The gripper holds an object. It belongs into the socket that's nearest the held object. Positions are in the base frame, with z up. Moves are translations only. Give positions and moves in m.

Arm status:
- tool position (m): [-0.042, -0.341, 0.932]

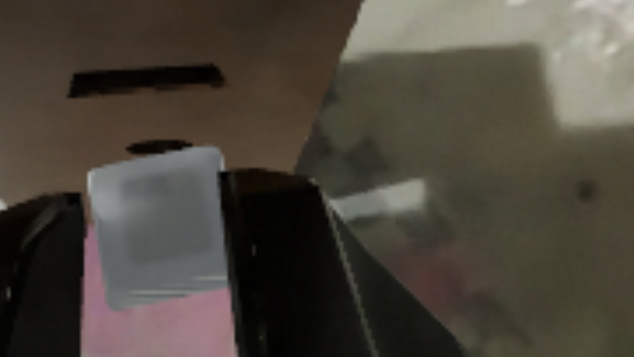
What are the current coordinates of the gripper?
[-0.042, -0.341, 0.932]
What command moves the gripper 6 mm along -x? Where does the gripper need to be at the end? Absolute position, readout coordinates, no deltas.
[-0.048, -0.341, 0.932]
